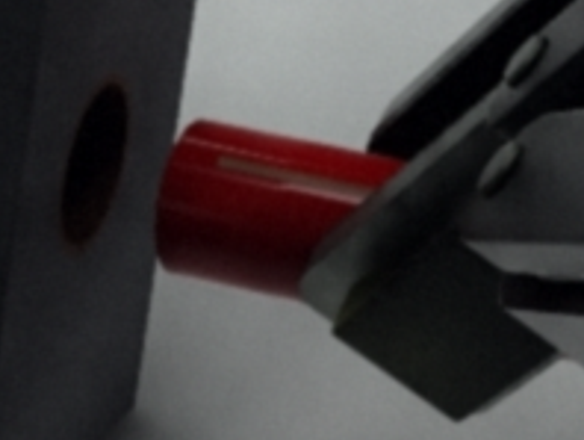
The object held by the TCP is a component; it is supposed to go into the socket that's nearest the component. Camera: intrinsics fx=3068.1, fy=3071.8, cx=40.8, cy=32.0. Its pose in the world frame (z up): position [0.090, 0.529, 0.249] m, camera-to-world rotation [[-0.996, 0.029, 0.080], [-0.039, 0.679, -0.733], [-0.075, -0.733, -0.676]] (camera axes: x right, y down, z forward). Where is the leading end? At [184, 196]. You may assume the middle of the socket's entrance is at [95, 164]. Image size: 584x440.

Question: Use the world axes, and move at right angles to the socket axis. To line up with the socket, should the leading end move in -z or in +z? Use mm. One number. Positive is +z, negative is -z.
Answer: 6.7
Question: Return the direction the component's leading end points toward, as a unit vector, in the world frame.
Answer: [0.93, -0.37, -0.07]
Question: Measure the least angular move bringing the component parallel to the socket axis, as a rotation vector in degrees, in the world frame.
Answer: [-1, -3, 1]
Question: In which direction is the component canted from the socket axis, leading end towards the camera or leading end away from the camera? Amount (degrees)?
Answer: 3° away
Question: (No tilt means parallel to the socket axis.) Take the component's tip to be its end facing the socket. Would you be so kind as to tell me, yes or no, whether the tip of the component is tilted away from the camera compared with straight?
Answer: Yes
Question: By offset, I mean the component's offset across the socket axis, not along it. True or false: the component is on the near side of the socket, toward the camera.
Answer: False
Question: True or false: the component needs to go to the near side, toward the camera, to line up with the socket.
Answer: True
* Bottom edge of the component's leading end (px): [167, 274]
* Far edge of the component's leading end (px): [209, 202]
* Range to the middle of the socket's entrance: 29.4 cm
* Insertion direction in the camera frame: [-0.92, -0.22, 0.34]
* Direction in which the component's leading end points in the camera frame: [-0.90, -0.18, 0.39]
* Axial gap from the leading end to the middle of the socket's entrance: 7.0 mm
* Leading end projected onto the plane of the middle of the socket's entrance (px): [118, 179]
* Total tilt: 4°
